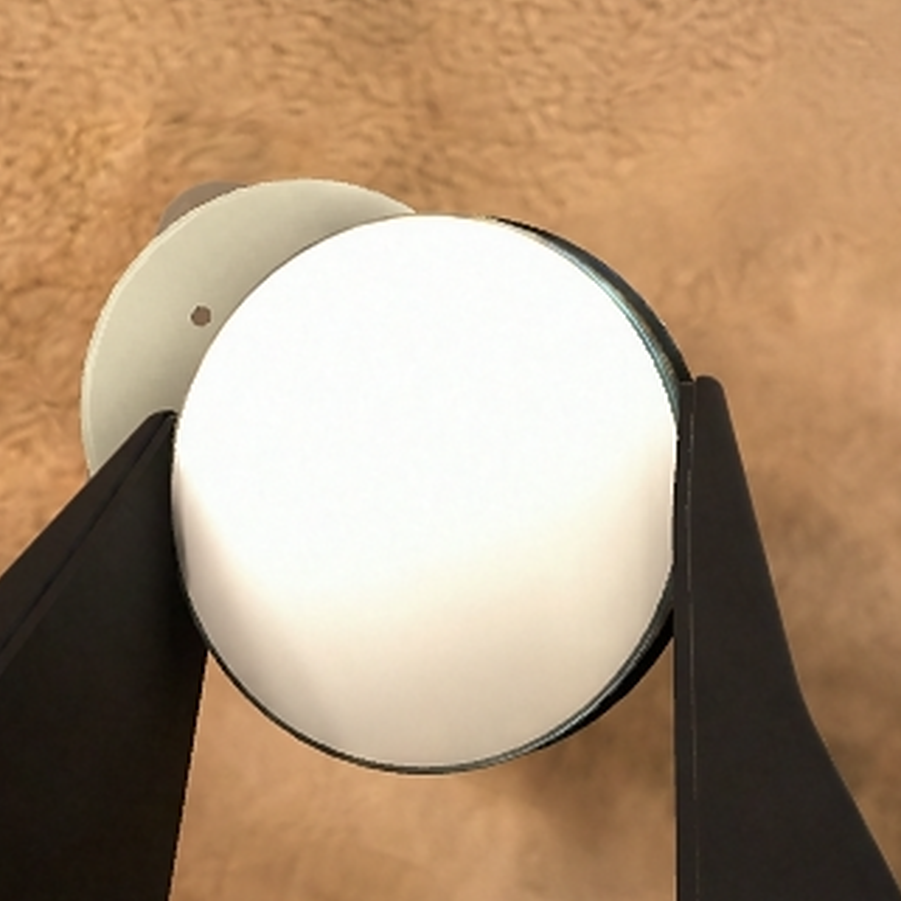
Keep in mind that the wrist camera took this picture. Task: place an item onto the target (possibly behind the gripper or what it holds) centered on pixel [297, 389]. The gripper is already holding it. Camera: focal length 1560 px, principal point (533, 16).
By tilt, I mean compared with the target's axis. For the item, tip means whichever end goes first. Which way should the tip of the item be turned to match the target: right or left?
Left

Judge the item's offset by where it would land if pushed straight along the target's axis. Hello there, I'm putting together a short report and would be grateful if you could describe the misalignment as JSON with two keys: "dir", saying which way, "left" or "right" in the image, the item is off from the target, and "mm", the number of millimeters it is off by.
{"dir": "right", "mm": 13.8}

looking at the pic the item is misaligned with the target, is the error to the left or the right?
to the right

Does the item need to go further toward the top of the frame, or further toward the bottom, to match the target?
Further toward the top

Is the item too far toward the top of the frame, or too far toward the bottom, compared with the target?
Too far toward the bottom

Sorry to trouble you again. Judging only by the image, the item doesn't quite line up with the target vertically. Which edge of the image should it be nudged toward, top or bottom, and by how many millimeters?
Top, 7.7 mm
